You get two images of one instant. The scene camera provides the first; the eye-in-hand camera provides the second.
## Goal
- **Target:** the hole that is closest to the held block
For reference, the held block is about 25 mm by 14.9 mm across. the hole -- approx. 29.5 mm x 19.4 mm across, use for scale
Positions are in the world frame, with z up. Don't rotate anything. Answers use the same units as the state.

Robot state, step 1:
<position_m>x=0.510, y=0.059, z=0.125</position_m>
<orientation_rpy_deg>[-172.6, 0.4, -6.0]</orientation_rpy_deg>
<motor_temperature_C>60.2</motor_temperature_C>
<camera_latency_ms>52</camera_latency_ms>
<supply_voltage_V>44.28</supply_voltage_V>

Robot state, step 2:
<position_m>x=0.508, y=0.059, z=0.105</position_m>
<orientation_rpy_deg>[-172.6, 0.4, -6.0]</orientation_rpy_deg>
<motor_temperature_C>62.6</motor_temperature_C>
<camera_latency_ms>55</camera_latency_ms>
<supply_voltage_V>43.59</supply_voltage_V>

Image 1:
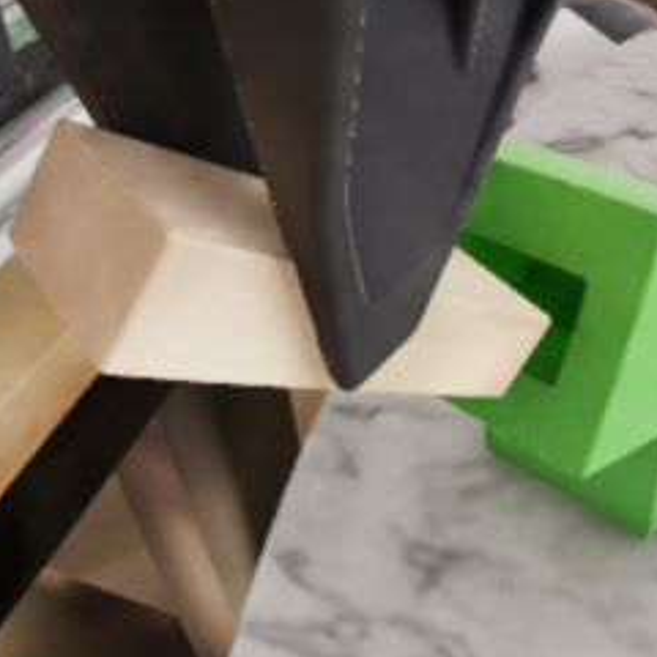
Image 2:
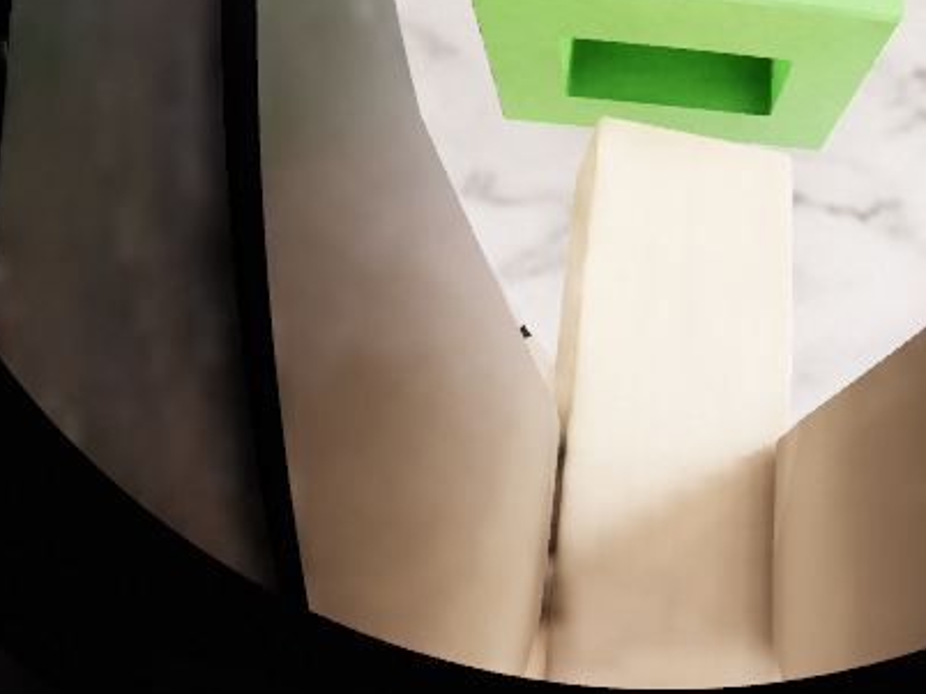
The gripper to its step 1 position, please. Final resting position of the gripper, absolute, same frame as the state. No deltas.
x=0.510, y=0.059, z=0.125
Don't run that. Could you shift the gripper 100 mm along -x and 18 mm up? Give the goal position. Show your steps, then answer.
Now at x=0.508, y=0.059, z=0.105
Move by x=-0.100, y=0.000, z=0.018
x: 0.508 - 0.100 = 0.408
y: 0.059 + 0.000 = 0.059
z: 0.105 + 0.018 = 0.123
=> x=0.408, y=0.059, z=0.123
